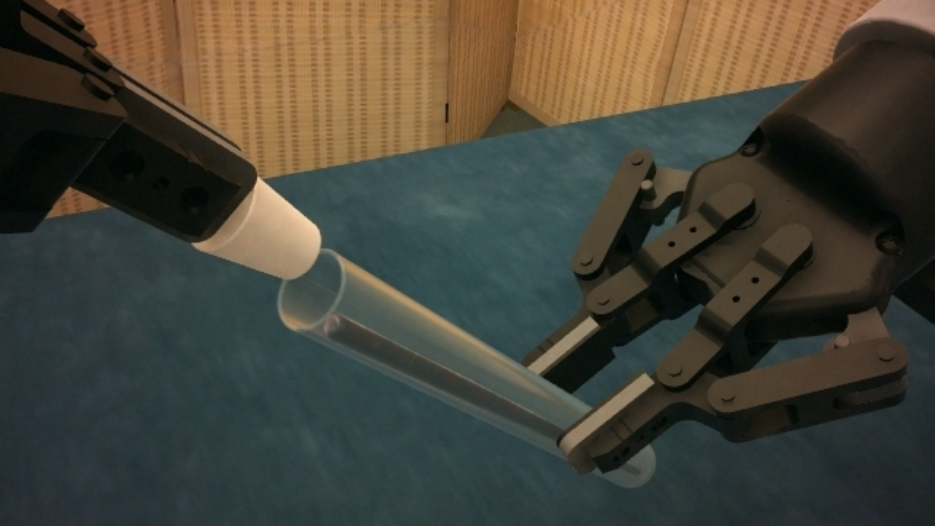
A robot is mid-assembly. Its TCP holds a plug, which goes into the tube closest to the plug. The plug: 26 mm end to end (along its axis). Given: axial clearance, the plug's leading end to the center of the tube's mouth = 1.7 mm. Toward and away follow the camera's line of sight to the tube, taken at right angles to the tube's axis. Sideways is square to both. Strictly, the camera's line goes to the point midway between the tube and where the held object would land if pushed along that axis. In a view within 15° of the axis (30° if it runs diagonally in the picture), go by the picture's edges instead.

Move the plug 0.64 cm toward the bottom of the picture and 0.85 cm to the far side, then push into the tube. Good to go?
No. That move goes the wrong way. Move the plug 0.64 cm toward the bottom of the picture and 0.85 cm to the near side. Then push it straight in.
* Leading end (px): (298, 251)
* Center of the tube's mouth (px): (309, 288)
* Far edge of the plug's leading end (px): (280, 241)
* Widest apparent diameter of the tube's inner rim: 79 px
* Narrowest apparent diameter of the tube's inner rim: 53 px
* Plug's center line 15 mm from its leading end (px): (254, 226)
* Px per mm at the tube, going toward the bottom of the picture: 4.3
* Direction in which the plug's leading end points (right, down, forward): [0.53, 0.37, 0.76]
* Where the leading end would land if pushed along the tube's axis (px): (303, 254)
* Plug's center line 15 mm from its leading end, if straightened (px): (254, 225)
